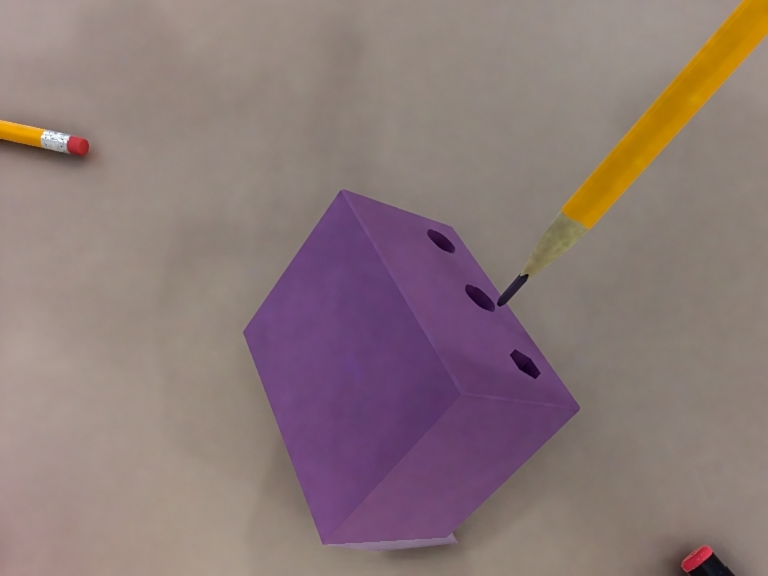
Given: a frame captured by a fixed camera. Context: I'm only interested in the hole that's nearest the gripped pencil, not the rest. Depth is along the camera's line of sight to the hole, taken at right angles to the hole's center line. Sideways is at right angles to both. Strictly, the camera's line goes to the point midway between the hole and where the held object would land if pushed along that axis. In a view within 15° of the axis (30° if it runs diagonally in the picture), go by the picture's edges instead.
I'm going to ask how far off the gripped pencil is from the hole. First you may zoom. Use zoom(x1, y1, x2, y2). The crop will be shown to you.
zoom(410, 200, 600, 390)
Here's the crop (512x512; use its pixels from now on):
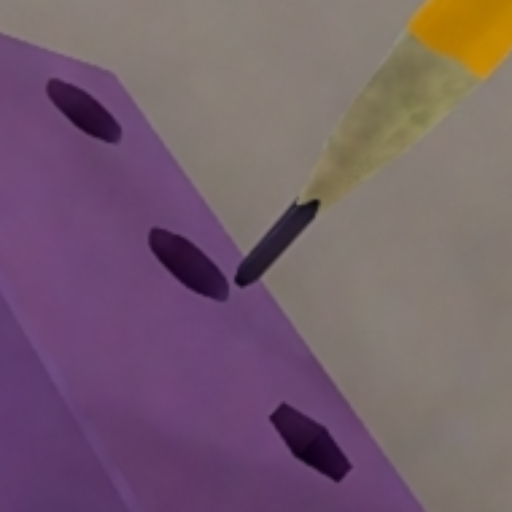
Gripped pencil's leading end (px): (238, 284)
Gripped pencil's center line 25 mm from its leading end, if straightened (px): (436, 59)
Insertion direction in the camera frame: [-0.56, 0.71, 0.43]
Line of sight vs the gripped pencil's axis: 69 degrees
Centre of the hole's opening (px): (189, 264)
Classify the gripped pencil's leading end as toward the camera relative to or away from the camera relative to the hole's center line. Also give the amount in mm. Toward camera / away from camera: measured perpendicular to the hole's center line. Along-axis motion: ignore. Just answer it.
Toward, 3.1 mm
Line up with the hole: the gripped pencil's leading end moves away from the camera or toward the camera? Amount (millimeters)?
Away, 3.1 mm
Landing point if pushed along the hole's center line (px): (218, 306)
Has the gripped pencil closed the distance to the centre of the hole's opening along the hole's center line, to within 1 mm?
No
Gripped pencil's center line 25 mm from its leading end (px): (437, 60)
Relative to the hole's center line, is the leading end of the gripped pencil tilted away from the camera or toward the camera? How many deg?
0 degrees
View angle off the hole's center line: 69 degrees
